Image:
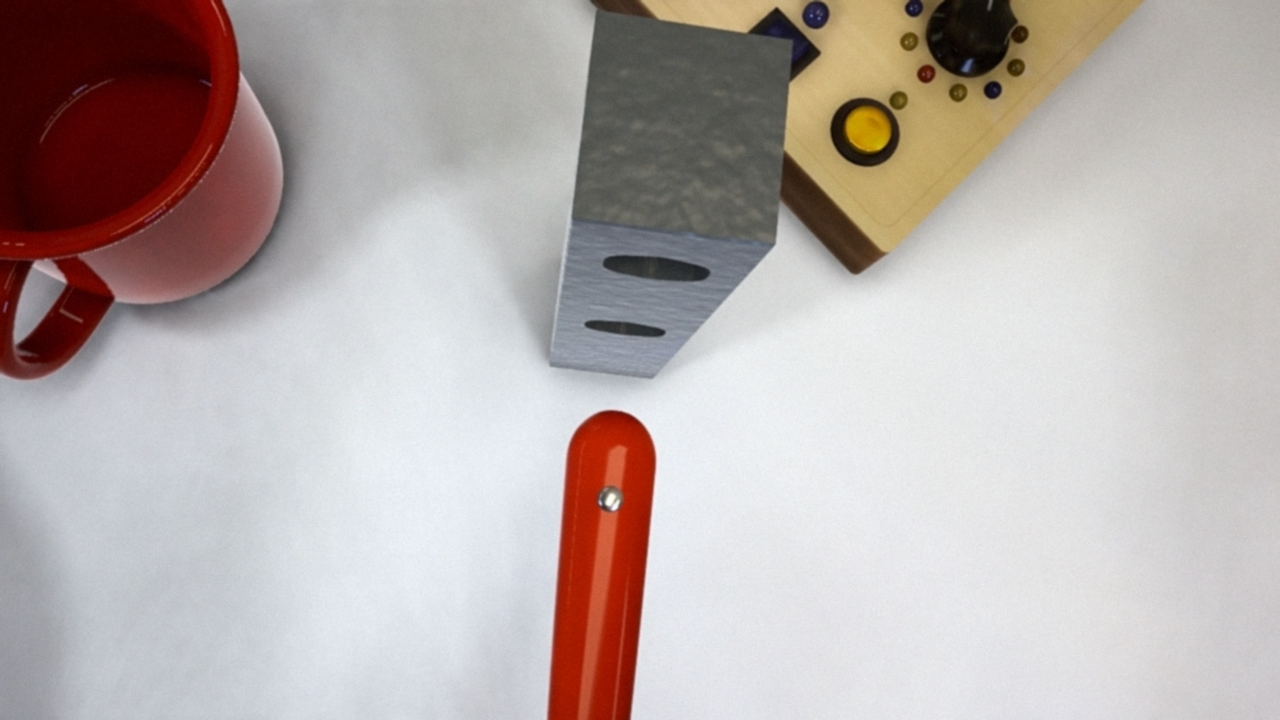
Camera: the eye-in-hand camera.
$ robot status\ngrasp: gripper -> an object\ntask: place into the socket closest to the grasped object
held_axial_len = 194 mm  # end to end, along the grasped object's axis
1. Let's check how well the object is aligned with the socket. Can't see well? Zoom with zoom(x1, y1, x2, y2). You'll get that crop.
zoom(370, 150, 920, 700)
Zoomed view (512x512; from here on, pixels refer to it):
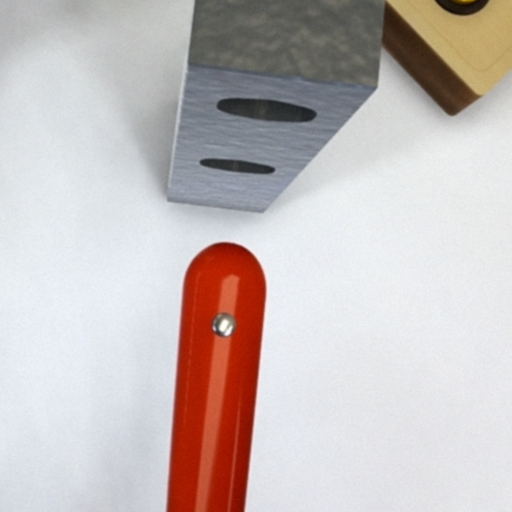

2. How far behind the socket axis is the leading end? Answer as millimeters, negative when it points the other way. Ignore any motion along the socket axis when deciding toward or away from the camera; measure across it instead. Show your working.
Leading end at (228, 242), socket at (266, 110)
Gap along the axis ≈ 26.2 mm
Pushed straight in, it lands at (241, 122)
Its miss has a component of 14.0 px away from the viewer
Scale that way ≈ 1.2 px/mm
Offset = 14.0 / 1.2 = 11.7 mm
=> +11.7

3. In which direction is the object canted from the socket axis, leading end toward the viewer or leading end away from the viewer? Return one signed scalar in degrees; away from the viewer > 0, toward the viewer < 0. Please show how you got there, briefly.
If it were straight, the object would be seen about 83° from end-on
It's seen about 83° from end-on
Its rear end leans 83 - 83 = 0°
=> 0

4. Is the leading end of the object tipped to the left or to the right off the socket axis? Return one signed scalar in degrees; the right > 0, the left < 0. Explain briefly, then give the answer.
Leading end at (228, 242)
30 mm back along its center line: (215, 387)
If it were straight, that would be at (212, 386)
The difference has a component of 2.9 px to the right
At about 4.87 px/mm, that's 2.9 / 4.87 = 0.6 mm
Its rear end leans asin(0.6 / 30) = 1° that way, so its leading end points to the left
=> -1
